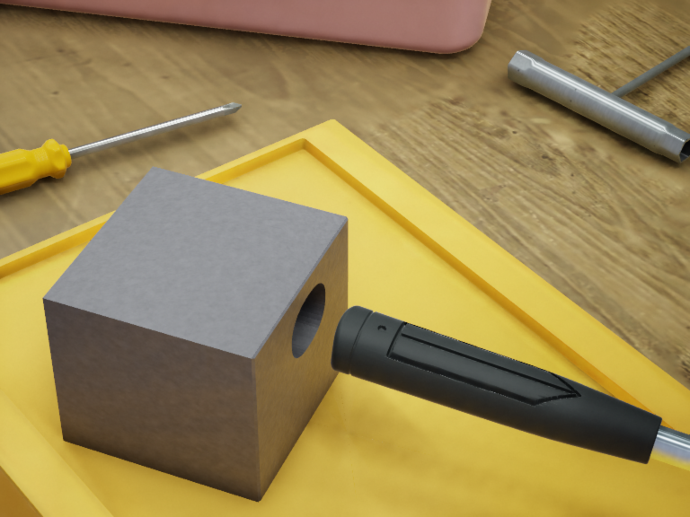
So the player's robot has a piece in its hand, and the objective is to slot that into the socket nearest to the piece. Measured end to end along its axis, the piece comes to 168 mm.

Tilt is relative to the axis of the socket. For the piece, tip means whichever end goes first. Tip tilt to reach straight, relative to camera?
6° away from the camera.
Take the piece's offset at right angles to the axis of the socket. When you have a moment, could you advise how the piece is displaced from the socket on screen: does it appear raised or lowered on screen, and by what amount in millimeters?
Lowered, 1.5 mm
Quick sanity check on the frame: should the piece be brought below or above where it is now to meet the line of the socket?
Above
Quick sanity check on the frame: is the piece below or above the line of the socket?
Below
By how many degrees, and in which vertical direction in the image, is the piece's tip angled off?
3° up
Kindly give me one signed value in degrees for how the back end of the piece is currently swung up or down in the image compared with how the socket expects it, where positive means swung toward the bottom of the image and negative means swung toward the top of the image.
+3°
